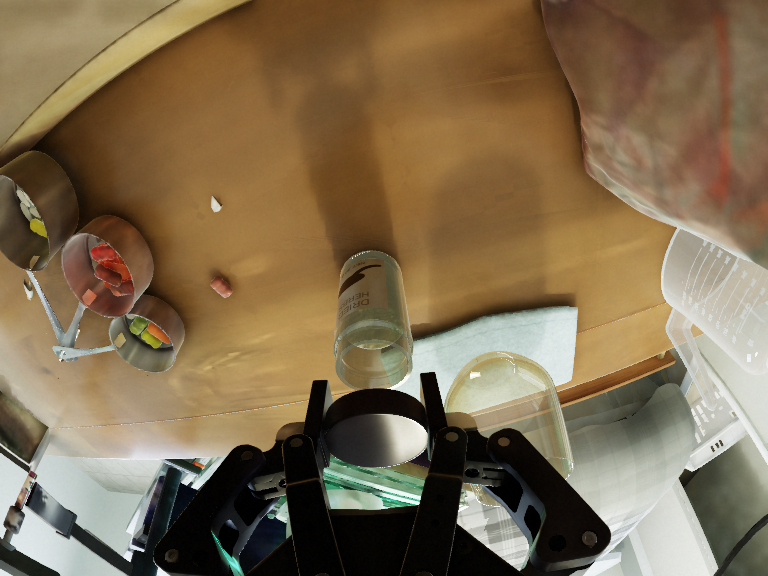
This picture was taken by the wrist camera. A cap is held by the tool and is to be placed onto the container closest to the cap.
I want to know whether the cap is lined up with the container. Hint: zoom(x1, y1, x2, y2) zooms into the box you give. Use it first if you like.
zoom(260, 300, 450, 490)
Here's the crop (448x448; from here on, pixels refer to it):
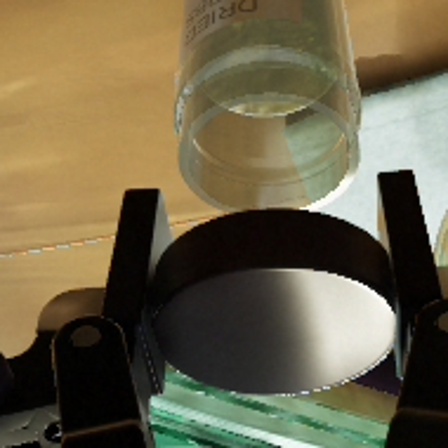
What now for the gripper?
It's lined up and straight, so push it straight on.
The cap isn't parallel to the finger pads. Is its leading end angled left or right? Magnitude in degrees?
0 deg
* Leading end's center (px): (274, 284)
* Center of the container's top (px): (269, 160)
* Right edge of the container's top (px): (361, 157)
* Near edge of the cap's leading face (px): (271, 206)
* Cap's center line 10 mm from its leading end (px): (275, 329)
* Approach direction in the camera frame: [-0.05, -0.55, 0.83]
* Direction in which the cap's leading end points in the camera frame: [-0.04, -0.55, 0.84]
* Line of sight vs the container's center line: 46 deg
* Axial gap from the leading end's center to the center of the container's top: 32.1 mm
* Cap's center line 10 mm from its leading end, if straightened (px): (275, 329)
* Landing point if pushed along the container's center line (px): (269, 160)
